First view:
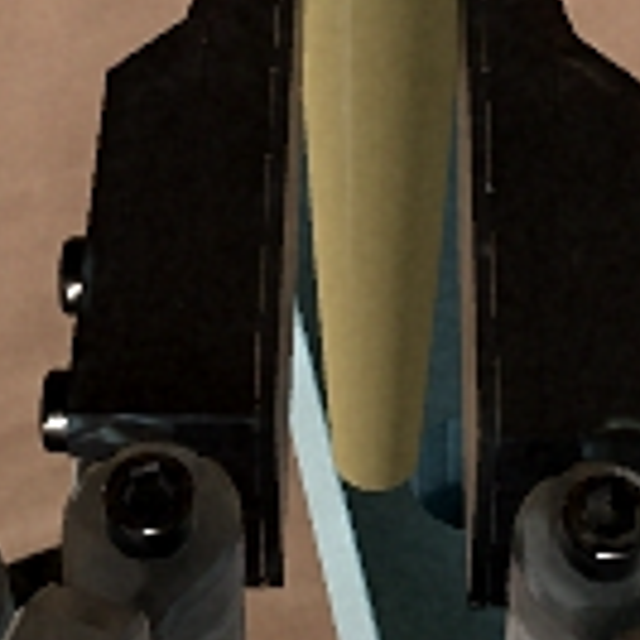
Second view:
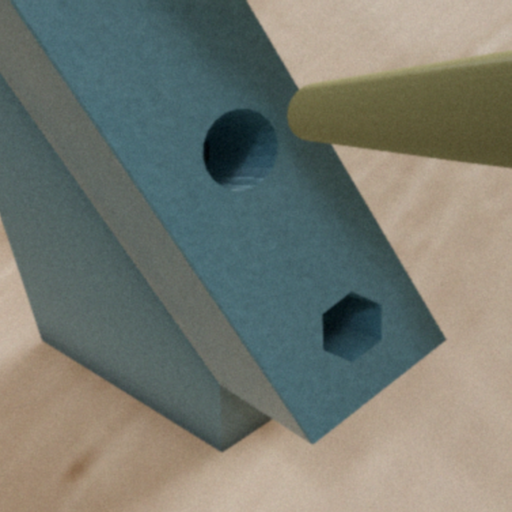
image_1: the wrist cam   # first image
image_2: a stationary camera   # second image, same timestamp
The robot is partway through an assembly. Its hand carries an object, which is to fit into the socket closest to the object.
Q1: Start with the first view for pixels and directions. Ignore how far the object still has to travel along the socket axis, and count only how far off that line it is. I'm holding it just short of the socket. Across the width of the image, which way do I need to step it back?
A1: To the right.

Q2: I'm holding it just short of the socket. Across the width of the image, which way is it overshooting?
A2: To the left.

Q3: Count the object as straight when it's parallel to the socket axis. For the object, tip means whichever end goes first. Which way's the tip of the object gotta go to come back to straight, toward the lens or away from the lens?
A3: Away

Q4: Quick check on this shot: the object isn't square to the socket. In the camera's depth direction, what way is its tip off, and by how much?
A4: Toward the camera, 4°

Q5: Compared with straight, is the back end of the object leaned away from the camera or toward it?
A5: Away from the camera

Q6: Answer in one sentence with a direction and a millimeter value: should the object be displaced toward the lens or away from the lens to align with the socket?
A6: It should be displaced 1.9 mm away from the lens.

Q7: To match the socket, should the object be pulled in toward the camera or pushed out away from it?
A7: Pushed out
